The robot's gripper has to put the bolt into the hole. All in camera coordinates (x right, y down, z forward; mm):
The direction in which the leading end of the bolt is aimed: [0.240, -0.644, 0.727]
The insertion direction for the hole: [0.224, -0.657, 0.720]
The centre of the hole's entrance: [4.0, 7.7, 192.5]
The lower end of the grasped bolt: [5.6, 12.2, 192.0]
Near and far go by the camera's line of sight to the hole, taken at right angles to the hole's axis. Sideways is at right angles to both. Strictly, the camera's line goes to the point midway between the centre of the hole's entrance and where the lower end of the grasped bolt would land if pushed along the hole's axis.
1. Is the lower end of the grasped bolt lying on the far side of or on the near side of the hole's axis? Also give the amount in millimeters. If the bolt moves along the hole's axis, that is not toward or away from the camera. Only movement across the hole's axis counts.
Far side, 3 mm
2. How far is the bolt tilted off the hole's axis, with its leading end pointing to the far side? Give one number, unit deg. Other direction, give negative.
+1
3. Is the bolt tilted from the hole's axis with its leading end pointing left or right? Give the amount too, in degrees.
Right, 1 degree
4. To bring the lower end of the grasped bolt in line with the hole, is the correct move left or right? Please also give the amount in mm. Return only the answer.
Left, 3 mm
